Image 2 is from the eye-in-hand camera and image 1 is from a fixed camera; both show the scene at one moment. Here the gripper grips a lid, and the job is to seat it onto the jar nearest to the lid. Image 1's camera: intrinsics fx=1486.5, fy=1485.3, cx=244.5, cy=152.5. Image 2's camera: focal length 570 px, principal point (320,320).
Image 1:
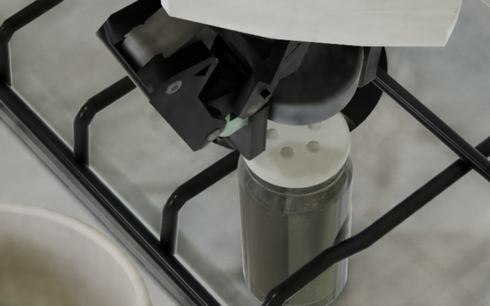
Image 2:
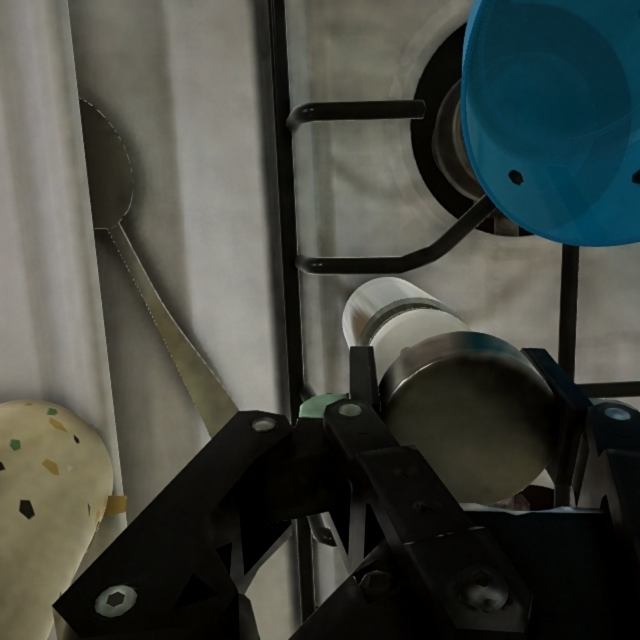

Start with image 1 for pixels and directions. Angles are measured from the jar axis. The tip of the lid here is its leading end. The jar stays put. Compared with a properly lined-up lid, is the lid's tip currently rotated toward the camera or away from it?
The tip is rotated 9° away from the camera.
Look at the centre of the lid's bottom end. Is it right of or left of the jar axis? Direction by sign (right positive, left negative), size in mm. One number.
0.2
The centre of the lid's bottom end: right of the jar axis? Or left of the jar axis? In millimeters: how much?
Right, 0.2 mm
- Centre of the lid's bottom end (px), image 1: (295,69)
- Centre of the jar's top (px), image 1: (295,134)
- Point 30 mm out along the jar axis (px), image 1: (294,82)
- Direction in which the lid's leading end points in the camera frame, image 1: [-0.04, 0.45, 0.89]
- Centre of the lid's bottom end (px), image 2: (456,407)
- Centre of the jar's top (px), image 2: (426,371)
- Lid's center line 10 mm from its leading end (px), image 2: (465,427)
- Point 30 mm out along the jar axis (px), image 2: (449,400)
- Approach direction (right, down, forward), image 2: [-0.02, -0.18, 0.98]
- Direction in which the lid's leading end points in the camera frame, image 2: [0.02, -0.35, 0.94]
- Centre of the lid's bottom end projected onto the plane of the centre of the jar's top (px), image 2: (427,370)
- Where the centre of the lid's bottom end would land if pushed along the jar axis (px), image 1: (295,134)
